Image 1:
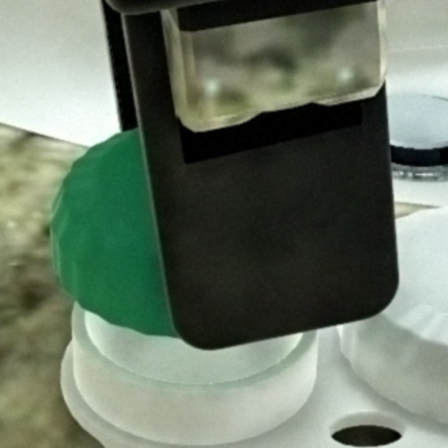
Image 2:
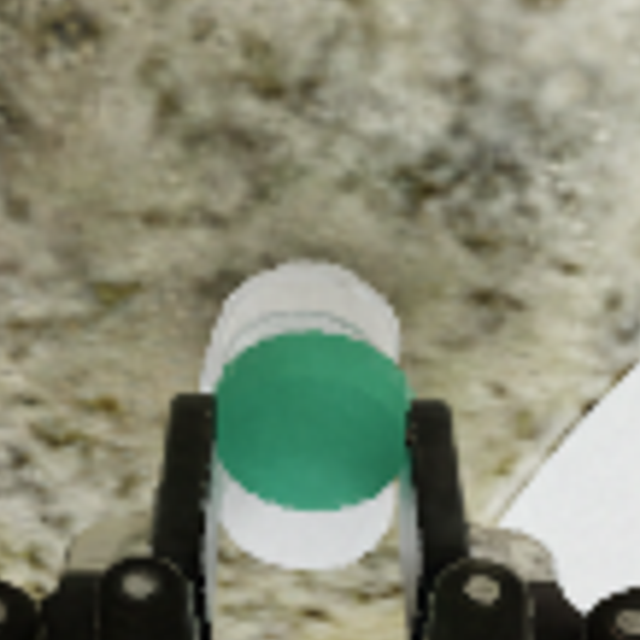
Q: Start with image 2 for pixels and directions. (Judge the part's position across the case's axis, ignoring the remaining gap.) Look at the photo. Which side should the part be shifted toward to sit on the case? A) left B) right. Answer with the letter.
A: A
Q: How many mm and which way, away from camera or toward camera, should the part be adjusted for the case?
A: 1 mm toward the camera.
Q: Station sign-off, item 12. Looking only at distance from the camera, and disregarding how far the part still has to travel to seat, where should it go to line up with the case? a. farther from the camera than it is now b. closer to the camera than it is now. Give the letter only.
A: b
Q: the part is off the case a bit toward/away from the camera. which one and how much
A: away, 1 mm
